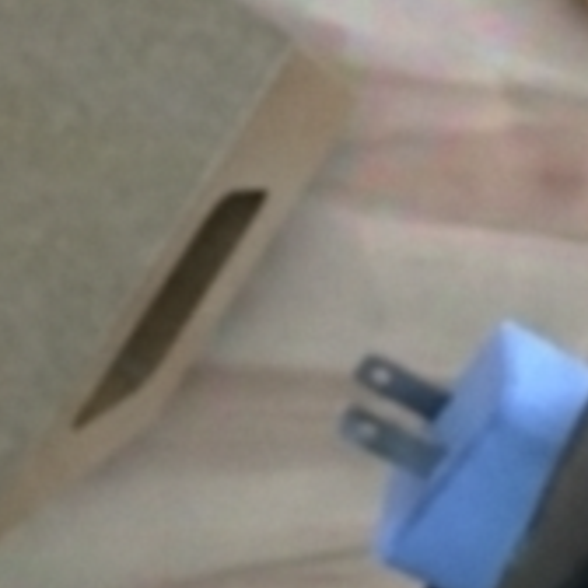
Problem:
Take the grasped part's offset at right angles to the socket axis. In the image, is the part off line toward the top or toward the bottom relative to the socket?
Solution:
Toward the top
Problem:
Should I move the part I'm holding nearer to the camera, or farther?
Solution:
I should move it farther.
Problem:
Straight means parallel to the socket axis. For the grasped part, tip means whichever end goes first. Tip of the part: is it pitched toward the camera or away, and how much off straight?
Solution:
Toward, 8°
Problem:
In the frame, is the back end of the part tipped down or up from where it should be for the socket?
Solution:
up
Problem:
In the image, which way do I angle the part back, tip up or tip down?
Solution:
Tip up
